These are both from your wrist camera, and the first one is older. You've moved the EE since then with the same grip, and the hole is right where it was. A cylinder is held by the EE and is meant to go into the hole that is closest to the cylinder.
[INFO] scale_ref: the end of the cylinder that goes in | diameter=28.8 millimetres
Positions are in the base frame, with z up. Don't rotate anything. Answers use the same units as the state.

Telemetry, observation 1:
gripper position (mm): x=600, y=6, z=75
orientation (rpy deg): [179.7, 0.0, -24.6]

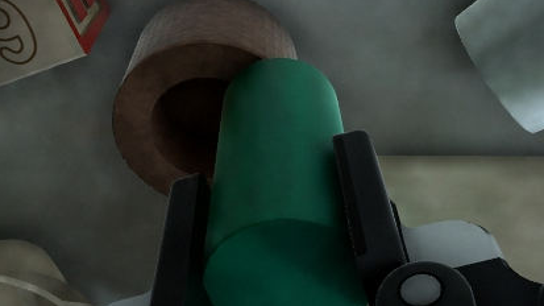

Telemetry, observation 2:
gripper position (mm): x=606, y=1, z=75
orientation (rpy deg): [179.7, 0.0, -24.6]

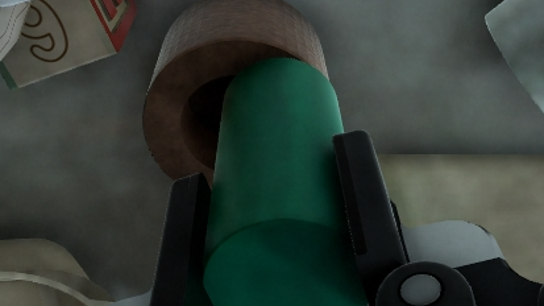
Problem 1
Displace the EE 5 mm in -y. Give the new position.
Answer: x=606, y=-4, z=75
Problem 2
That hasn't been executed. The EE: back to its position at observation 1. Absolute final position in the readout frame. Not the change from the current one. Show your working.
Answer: Now at x=606, y=1, z=75
Move by x=-6, y=5, z=0
x: 606 - 6 = 600
y: 1 + 5 = 6
z: 75 + 0 = 75
So: x=600, y=6, z=75
